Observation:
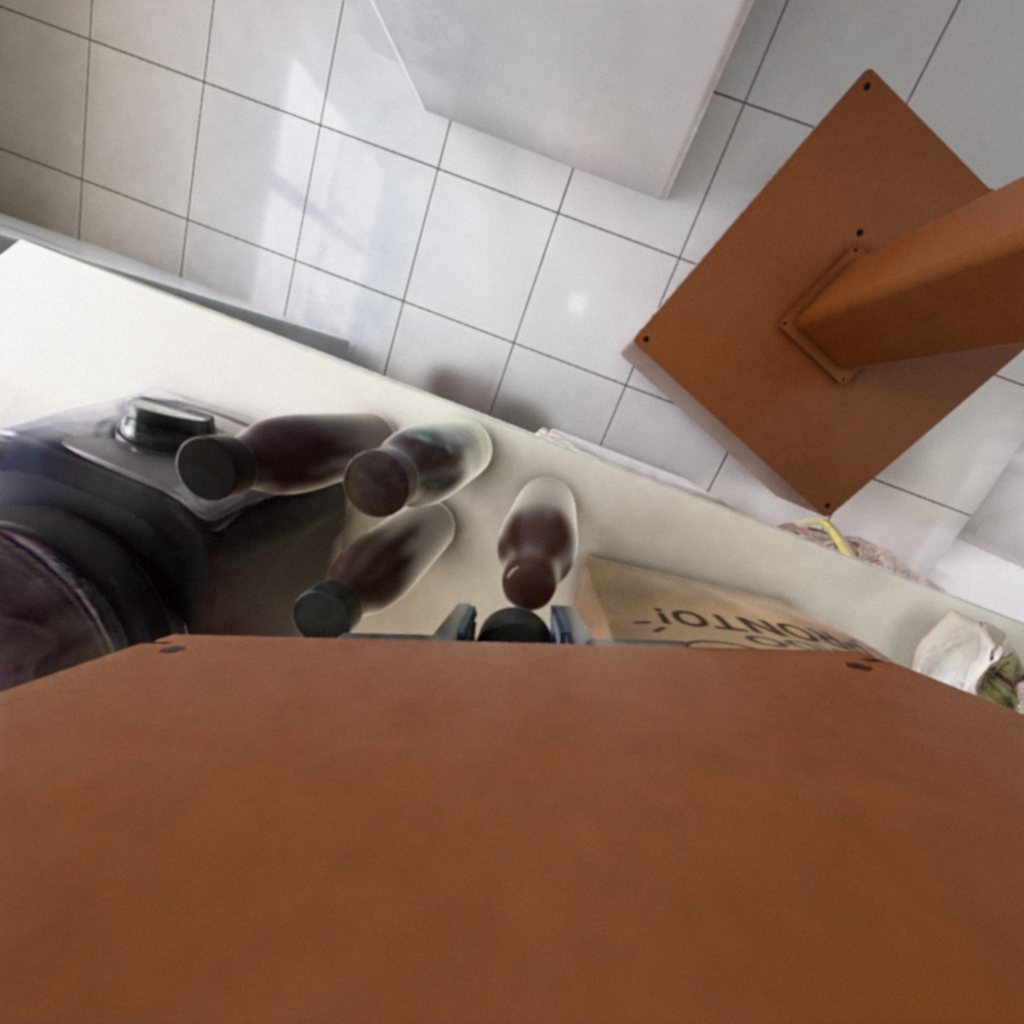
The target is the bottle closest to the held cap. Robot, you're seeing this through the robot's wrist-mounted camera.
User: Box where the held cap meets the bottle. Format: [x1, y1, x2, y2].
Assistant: [440, 530, 600, 690]
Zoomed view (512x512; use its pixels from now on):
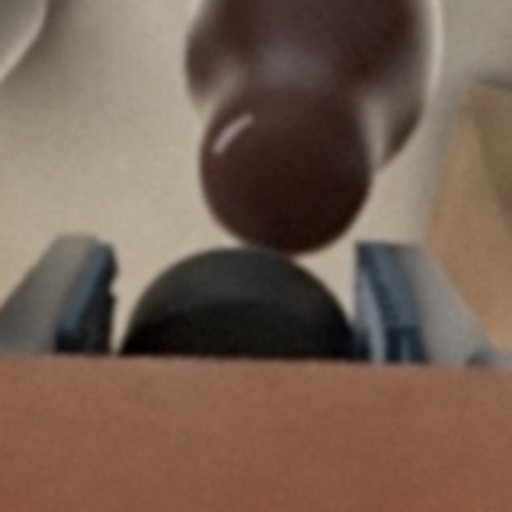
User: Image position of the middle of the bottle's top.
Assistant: [281, 189]
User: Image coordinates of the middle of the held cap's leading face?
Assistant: [241, 352]
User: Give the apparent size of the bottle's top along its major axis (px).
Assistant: 145
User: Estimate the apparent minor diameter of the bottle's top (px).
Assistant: 132
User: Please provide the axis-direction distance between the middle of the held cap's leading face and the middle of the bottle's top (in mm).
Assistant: 21.2
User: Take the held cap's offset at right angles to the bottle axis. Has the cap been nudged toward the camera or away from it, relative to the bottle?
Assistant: Away from it
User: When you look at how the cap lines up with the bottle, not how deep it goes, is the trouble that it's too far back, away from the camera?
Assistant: Yes
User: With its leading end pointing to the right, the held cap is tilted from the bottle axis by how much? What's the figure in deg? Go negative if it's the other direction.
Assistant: -0.8
